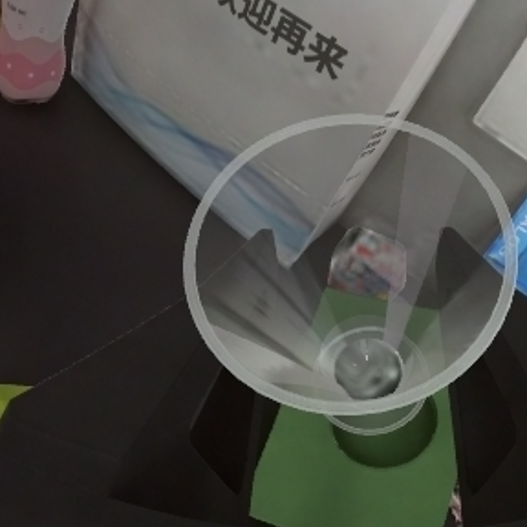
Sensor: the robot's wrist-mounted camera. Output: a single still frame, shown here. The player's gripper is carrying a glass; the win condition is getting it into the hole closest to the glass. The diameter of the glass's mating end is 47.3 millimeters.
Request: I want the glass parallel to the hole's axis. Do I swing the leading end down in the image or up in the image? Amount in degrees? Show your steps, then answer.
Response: Leading end at (370, 380)
50 mm back along its center line: (366, 358)
If it were straight, that would be at (365, 347)
The difference has a component of 10.8 px down in the image
At about 2.96 px/mm, that's 10.8 / 2.96 = 3.6 mm
Its back end leans asin(3.6 / 50) = 4° that way, so its leading end points up in the image
So: 4° down
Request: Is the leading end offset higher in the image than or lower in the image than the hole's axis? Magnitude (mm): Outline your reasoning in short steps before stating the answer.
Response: Leading end at (370, 380), hole at (383, 418)
Gap along the axis ≈ 33.7 mm
Pushed straight in, it lands at (372, 394)
Its miss has a component of 24.6 px up in the image
Scale that way ≈ 1.97 px/mm
Offset = 24.6 / 1.97 = 12.5 mm
So: 12.5 mm higher
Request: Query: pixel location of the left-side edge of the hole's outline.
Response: (328, 419)
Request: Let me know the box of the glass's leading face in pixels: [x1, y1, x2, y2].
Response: [311, 326, 429, 434]
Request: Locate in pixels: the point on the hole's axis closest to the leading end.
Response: (383, 408)
